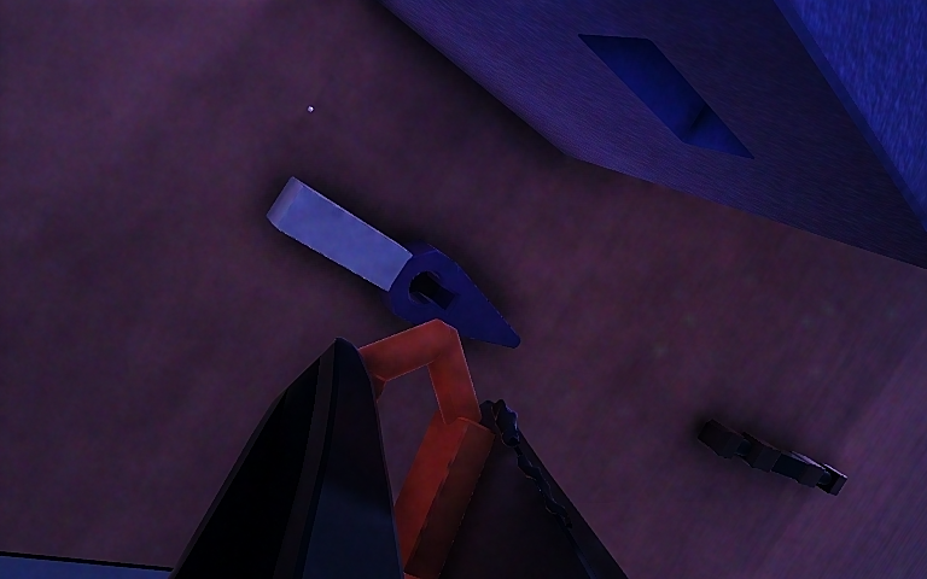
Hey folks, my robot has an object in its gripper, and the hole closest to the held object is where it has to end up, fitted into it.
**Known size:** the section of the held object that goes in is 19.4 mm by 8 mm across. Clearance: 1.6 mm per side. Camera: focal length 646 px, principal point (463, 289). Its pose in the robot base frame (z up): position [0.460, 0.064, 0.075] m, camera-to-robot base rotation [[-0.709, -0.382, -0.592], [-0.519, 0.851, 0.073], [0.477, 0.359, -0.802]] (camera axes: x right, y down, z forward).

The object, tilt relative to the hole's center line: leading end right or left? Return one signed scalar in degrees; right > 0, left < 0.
-8

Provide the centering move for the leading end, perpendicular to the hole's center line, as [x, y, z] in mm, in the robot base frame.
[-6.5, 0.0, 4.8]

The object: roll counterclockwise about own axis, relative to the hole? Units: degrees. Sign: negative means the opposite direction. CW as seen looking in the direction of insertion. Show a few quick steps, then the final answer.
Across its leading end, its midline runs from (426, 313) to (464, 334)
Matched to the hole, that would run from (428, 313) to (462, 333)
So it's rolled about 10° counterclockwise
Answer: 10

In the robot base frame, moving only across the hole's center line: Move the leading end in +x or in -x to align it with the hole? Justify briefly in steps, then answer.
Move right ≈ 8.1 mm, along [-0.77, 0.00, 0.64]
Move away from the camera ≈ 0.5 mm, along [-0.64, 0.00, -0.77]
x: 8.1 × -0.77 + 0.5 × -0.64 = -6.6 mm
Answer: -x

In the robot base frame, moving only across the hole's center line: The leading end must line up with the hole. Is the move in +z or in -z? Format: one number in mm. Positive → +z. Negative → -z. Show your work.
Move right ≈ 8.1 mm, along [-0.77, 0.00, 0.64]
Move away from the camera ≈ 0.5 mm, along [-0.64, 0.00, -0.77]
z: 8.1 × 0.64 + 0.5 × -0.77 = 4.8 mm
Answer: 4.8

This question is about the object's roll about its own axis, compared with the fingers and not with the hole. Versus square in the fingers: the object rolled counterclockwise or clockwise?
counterclockwise

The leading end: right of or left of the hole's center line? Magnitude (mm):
left, 8.1 mm

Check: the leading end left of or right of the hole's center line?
left

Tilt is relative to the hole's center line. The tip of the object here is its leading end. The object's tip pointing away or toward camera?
away

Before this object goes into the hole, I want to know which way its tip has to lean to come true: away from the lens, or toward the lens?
Toward the lens

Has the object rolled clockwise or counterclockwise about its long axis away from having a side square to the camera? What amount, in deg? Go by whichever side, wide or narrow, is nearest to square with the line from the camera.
clockwise, 26°

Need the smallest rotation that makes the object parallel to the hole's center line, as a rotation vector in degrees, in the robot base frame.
[-19, 0, 5]

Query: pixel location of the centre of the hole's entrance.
(669, 98)

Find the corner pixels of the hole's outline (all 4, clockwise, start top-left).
(575, 33), (649, 38), (757, 160), (683, 142)

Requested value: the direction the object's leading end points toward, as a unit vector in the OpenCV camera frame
[0.39, -0.89, 0.24]

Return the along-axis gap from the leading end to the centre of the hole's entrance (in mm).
34.4 mm

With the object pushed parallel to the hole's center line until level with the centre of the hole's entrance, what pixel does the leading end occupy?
(606, 60)

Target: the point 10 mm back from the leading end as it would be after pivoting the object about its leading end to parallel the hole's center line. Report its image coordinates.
(400, 397)

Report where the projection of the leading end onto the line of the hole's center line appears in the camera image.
(506, 360)
